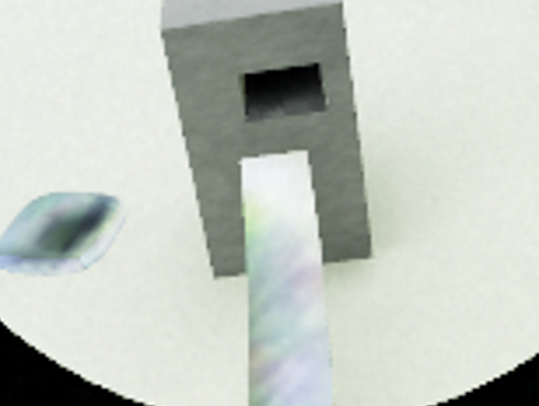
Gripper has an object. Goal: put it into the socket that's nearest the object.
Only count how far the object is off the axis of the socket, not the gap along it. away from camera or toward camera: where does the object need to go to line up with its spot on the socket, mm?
toward camera, 6 mm
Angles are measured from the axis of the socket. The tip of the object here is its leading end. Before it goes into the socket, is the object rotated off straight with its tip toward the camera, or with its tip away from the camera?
It's rotated with its tip toward the camera.
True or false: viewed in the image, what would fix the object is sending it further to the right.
True
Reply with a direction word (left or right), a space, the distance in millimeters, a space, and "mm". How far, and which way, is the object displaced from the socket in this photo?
left 4 mm
